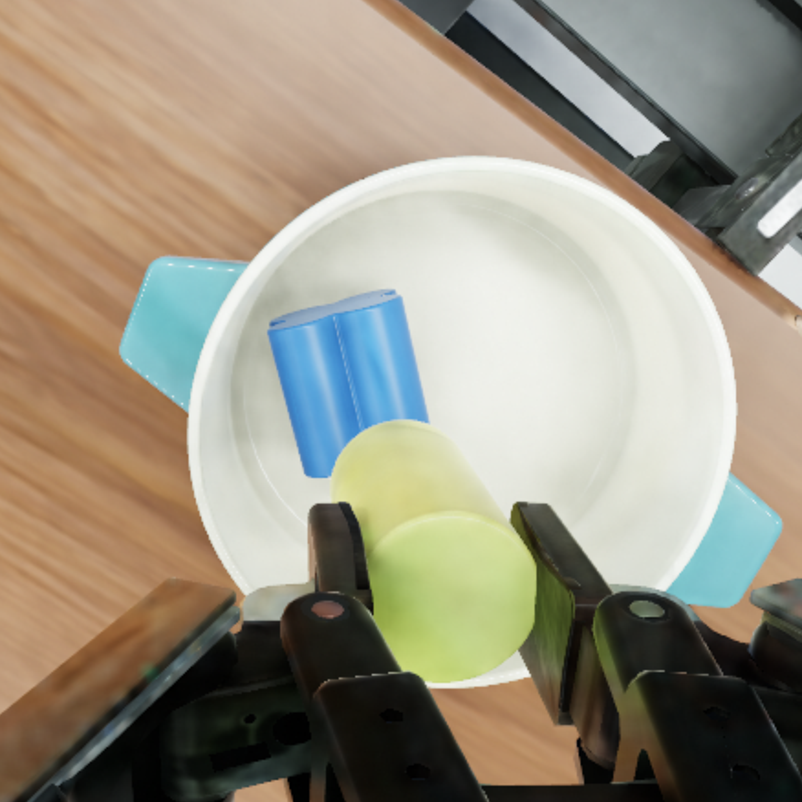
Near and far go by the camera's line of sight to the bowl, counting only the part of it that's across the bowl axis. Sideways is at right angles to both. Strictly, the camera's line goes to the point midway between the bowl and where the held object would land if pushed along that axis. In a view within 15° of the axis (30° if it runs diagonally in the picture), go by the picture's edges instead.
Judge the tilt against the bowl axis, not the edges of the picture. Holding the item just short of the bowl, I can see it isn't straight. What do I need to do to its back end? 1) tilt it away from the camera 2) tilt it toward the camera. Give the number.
2
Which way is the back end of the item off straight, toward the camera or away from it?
Away from the camera, by 3°.
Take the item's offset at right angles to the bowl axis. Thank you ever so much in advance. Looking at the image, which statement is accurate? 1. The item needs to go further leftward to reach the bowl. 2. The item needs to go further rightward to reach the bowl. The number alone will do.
2
